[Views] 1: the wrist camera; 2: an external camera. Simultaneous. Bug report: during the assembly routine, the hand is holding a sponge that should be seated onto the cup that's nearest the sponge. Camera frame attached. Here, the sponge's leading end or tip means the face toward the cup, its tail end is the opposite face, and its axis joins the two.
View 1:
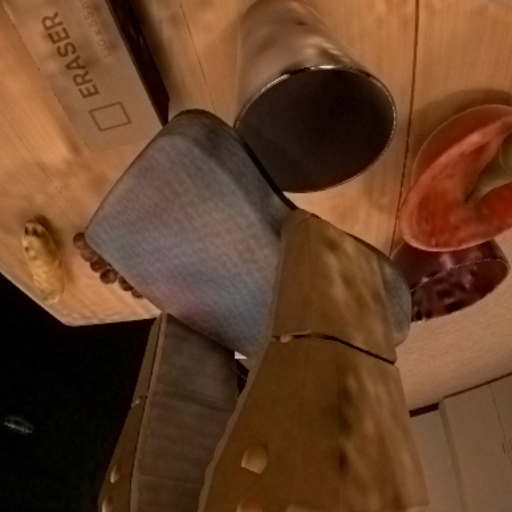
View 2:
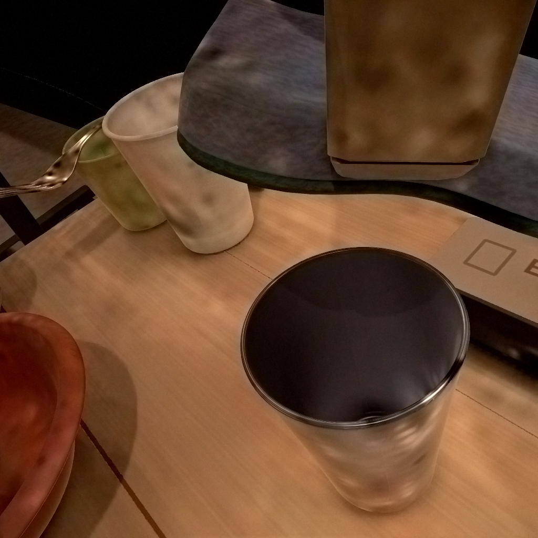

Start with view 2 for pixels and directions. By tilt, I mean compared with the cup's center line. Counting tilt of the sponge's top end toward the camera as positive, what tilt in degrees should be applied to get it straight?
-2°

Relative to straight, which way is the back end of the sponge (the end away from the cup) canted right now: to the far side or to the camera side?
Camera side

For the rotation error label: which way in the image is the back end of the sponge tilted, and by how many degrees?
Right, 24°

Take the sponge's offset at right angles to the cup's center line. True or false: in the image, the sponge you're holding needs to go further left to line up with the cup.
True

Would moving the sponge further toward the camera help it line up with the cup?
Yes
